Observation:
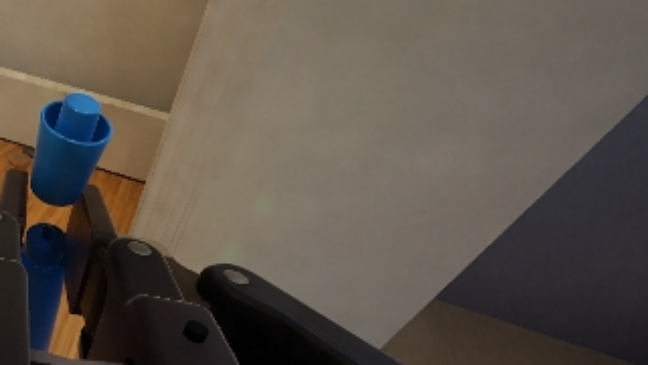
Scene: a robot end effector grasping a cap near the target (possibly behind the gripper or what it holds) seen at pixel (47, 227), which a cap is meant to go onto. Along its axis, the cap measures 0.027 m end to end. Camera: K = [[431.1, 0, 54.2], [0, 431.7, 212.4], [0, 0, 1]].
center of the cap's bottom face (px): [55, 188]
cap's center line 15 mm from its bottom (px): [69, 145]
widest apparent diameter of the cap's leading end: 53 px
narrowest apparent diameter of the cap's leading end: 35 px
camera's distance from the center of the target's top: 12.7 cm
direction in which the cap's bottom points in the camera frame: [-0.23, 0.68, 0.69]
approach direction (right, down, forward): [-0.15, 0.78, 0.61]
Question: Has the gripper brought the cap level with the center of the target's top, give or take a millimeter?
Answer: no
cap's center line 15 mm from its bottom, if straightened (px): [64, 139]
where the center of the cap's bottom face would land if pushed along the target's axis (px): [47, 228]
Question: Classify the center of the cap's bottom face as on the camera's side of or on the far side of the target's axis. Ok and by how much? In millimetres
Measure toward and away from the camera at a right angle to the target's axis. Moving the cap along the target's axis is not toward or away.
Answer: 0.4 mm to the camera's side
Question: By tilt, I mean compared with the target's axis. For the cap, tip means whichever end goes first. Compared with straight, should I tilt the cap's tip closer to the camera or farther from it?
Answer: Closer to the camera.
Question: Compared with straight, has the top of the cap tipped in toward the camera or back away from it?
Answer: It has tipped 7 degrees in toward the camera.
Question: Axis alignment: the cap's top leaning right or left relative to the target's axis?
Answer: right
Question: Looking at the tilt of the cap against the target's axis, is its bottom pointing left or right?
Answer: left
